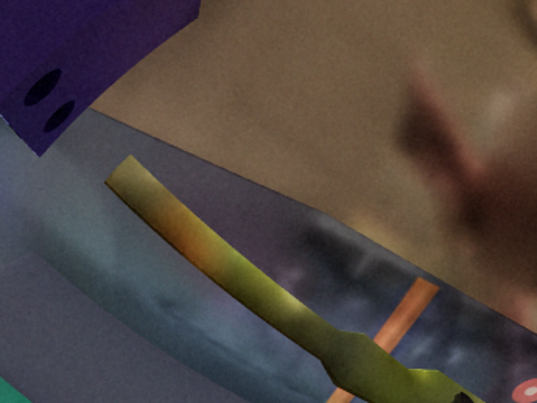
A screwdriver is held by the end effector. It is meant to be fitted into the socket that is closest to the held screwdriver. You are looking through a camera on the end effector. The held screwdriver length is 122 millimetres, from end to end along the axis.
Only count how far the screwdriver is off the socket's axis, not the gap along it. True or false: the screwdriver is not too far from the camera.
False
